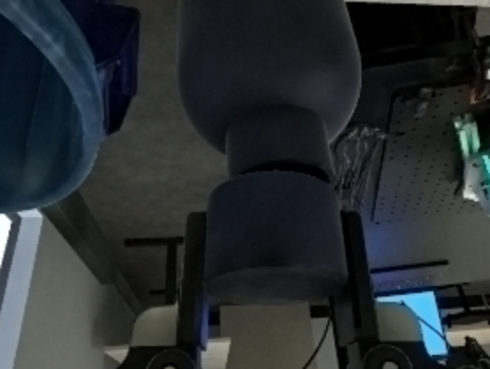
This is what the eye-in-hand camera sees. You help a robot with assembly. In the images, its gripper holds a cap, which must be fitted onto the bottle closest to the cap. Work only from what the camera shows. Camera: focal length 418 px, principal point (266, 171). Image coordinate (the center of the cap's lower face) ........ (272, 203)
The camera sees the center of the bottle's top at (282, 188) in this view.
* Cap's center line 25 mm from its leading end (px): (274, 280)
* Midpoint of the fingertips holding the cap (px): (272, 216)
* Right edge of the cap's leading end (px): (338, 200)
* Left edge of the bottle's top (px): (228, 194)
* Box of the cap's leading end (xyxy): [206, 169, 338, 229]
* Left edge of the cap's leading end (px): (207, 206)
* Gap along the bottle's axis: 7.1 mm
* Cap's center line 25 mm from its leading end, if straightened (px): (280, 280)
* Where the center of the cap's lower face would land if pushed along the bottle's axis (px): (270, 184)
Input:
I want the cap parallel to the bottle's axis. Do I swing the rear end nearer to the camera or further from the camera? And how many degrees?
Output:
Further, 1°
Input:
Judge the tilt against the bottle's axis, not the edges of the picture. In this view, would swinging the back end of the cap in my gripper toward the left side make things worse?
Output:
Yes
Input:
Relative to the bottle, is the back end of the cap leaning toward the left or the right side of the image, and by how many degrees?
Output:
Toward the left side, 4 degrees
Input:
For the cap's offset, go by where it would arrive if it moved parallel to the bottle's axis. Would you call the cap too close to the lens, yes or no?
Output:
Yes
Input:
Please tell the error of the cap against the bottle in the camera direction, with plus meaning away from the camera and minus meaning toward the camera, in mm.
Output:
-3.7 mm
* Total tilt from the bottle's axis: 4°
